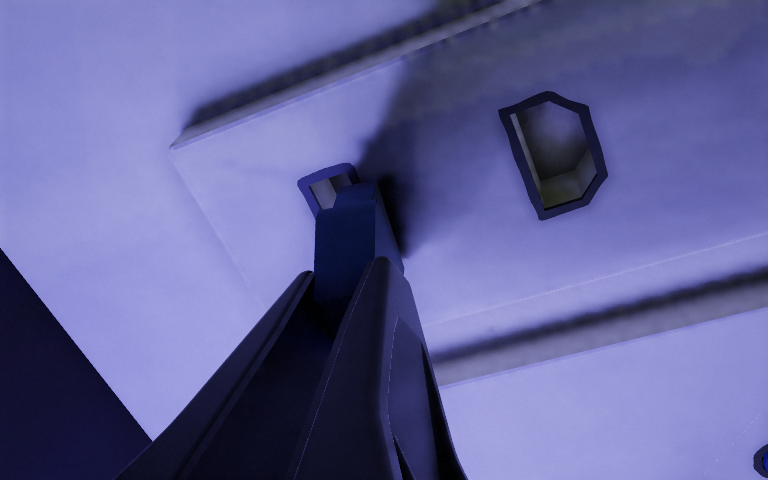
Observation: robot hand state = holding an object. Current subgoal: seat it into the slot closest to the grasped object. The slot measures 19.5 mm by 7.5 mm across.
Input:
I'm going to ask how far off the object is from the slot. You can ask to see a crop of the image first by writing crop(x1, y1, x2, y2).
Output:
crop(260, 130, 480, 350)
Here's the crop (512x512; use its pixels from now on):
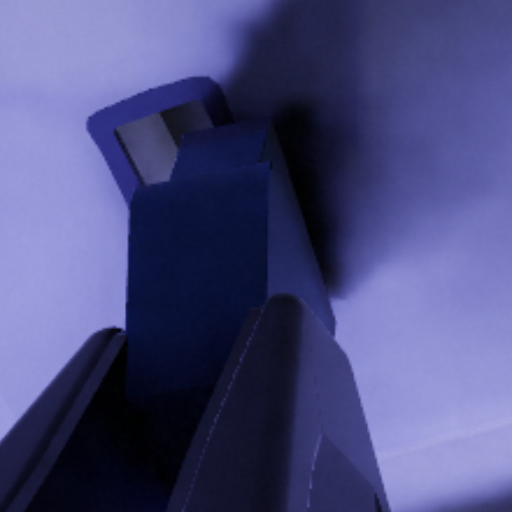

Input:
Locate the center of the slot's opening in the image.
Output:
(209, 220)

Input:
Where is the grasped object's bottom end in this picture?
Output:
(261, 231)

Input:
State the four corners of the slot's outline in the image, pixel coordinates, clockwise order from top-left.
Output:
(109, 128), (200, 96), (304, 307), (217, 334)

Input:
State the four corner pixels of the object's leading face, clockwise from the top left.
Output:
(182, 133), (270, 115), (336, 323), (253, 337)

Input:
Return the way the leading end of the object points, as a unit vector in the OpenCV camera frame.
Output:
[0.10, -0.54, 0.84]

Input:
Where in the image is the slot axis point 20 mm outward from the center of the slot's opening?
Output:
(163, 372)

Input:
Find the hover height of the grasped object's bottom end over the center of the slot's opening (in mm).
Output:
2.2 mm

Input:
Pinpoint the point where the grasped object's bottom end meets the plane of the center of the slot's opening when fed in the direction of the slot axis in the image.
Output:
(265, 216)

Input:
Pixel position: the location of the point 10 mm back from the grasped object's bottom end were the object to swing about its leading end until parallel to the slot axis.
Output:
(243, 304)

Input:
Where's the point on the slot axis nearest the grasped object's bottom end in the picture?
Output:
(205, 235)

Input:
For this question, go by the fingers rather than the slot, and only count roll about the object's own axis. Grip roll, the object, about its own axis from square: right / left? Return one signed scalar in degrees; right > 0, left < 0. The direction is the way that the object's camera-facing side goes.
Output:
1

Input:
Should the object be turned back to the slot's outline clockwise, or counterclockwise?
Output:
counterclockwise

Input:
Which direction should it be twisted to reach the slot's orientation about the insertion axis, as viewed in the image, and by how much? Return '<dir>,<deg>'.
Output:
counterclockwise,8

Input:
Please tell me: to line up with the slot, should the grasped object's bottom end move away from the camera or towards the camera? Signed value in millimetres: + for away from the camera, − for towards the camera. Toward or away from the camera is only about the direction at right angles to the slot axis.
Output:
1.7

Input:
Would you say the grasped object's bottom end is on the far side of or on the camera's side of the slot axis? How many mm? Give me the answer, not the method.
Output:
Camera's side, 1.7 mm

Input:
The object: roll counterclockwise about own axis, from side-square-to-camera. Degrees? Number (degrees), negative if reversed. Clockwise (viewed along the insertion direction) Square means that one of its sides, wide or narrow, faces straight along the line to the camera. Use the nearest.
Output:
27
